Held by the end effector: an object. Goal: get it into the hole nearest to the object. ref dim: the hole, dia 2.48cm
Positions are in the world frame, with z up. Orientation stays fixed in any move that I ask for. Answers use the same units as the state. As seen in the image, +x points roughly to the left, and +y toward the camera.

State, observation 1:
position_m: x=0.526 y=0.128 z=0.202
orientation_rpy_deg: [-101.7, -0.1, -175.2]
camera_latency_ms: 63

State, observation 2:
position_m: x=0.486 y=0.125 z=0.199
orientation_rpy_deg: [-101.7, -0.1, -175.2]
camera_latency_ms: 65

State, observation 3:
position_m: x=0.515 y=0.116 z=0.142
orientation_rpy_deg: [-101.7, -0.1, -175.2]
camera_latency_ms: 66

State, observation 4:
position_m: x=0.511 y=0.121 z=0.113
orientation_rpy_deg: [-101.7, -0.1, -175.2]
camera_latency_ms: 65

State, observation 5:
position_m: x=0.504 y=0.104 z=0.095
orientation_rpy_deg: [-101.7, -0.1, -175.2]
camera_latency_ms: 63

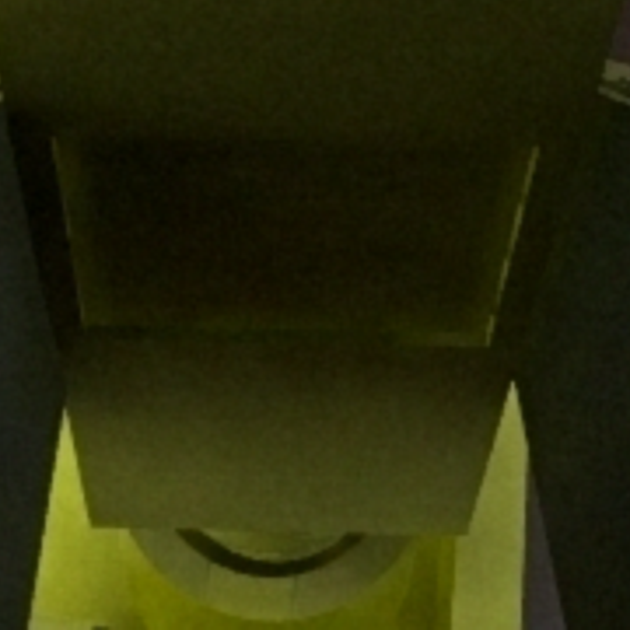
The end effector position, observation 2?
x=0.486 y=0.125 z=0.199

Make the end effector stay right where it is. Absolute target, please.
x=0.504 y=0.104 z=0.095
